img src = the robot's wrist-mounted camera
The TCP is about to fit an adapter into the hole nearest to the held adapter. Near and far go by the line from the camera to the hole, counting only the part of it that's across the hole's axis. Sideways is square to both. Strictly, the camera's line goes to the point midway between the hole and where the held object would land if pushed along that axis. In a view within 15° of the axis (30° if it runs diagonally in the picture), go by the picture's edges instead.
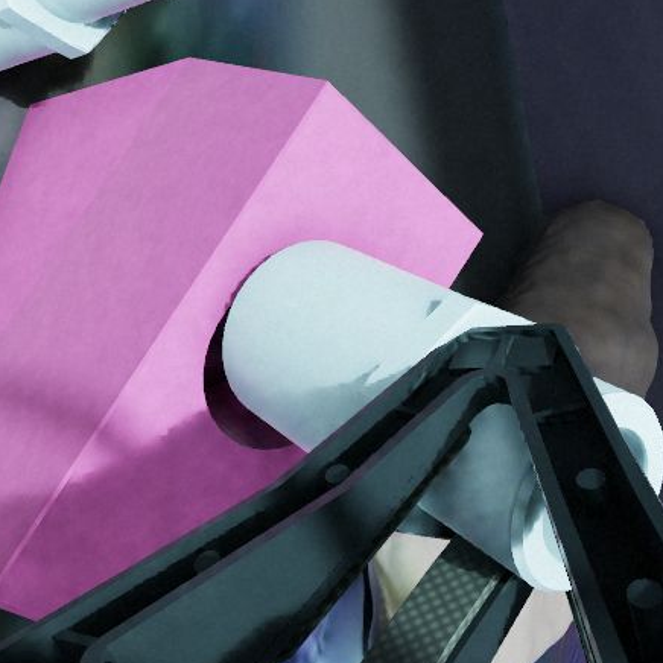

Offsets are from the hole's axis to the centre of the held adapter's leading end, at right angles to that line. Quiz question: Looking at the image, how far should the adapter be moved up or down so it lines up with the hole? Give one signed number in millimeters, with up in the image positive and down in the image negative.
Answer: -5.5 mm
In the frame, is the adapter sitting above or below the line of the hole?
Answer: Above
